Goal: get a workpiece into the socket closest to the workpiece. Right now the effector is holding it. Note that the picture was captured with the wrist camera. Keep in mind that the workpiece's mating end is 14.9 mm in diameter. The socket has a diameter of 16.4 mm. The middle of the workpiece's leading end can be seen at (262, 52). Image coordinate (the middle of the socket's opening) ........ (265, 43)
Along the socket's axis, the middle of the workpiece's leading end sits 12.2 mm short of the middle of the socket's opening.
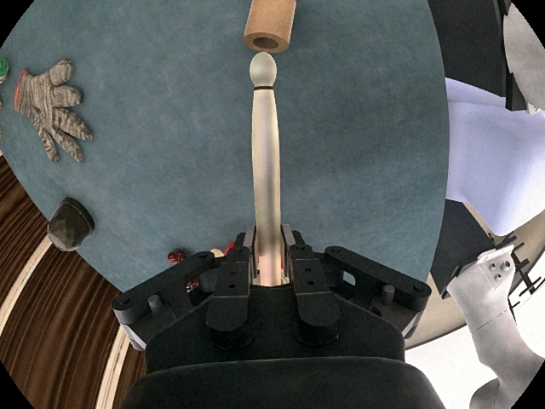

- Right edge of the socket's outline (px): (278, 45)
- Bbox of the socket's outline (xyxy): [252, 37, 278, 49]
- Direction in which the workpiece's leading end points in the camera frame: [-0.03, -0.91, -0.41]
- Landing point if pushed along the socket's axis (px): (266, 35)
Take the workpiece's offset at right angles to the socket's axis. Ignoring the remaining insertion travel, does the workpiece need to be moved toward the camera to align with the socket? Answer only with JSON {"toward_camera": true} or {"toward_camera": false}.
{"toward_camera": false}
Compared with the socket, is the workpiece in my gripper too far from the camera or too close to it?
It's too close to the camera.
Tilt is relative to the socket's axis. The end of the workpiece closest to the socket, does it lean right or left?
It leans left.
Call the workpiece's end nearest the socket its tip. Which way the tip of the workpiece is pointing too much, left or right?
It points too much to the left.
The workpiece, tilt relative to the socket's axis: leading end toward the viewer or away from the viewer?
Toward
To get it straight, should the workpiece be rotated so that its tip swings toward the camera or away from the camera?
Away from the camera
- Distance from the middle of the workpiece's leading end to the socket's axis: 11.0 mm
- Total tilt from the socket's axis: 14°
